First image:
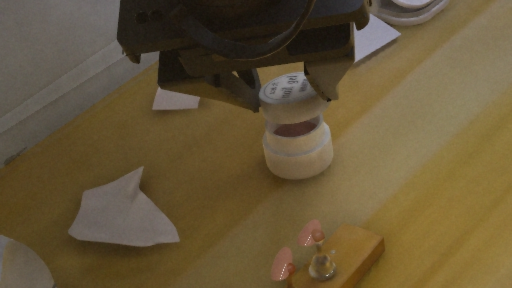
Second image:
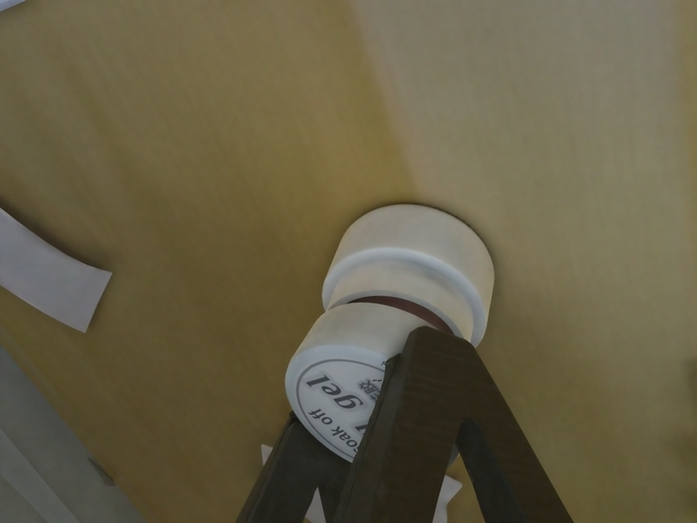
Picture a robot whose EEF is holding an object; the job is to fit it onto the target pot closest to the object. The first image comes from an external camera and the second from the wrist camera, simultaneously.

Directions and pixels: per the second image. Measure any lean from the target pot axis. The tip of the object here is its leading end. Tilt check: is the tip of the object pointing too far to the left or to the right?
right
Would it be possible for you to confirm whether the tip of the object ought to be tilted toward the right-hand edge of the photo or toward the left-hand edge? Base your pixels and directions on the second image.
It ought to be tilted toward the left-hand edge.
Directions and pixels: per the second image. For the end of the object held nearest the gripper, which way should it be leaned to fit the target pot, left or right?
right
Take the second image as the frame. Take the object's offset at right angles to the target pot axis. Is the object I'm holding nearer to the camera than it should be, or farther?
It's nearer than it should be.
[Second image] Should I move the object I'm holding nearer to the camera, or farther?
I should move it farther.
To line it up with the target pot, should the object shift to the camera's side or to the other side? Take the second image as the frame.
the other side
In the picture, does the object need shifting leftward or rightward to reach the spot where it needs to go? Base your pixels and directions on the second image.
It needs shifting leftward.
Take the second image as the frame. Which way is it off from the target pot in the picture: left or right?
Right
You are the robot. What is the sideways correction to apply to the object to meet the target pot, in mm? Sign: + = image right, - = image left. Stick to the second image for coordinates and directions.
-1 mm
